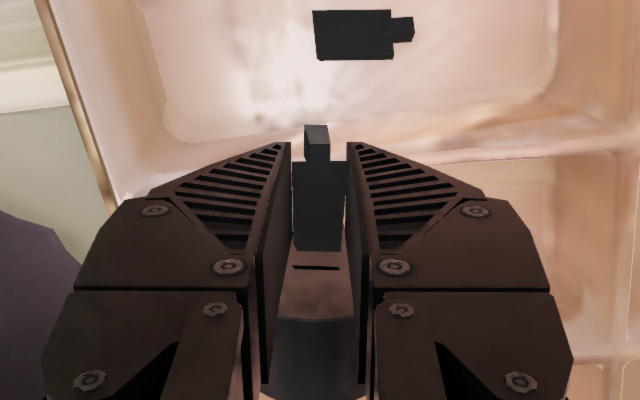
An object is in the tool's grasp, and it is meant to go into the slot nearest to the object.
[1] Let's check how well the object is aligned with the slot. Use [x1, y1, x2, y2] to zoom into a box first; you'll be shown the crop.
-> [140, 40, 410, 310]
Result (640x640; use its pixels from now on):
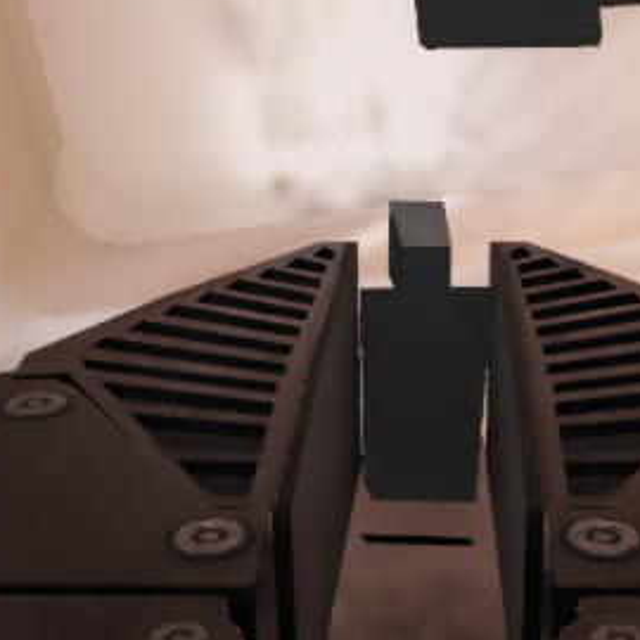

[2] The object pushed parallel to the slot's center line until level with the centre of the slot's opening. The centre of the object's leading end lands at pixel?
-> x=421, y=563

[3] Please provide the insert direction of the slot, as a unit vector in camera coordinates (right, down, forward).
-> [0.00, 0.92, 0.40]

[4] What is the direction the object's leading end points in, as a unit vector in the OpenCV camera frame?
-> [-0.01, 0.80, 0.60]

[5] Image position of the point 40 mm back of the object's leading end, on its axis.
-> x=424, y=218

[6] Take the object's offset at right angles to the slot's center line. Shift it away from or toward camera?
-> Away

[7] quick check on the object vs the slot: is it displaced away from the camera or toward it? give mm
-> toward the camera, 5.6 mm

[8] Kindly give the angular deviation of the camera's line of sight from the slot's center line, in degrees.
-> 59 degrees

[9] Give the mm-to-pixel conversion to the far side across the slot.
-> 4.0

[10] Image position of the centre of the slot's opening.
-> x=417, y=540

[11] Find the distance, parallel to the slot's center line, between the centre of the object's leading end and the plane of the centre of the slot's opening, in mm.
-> 8.6 mm

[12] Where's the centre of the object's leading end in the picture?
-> x=421, y=503

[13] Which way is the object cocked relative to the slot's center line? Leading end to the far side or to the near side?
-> far side

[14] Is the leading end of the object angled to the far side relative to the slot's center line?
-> yes
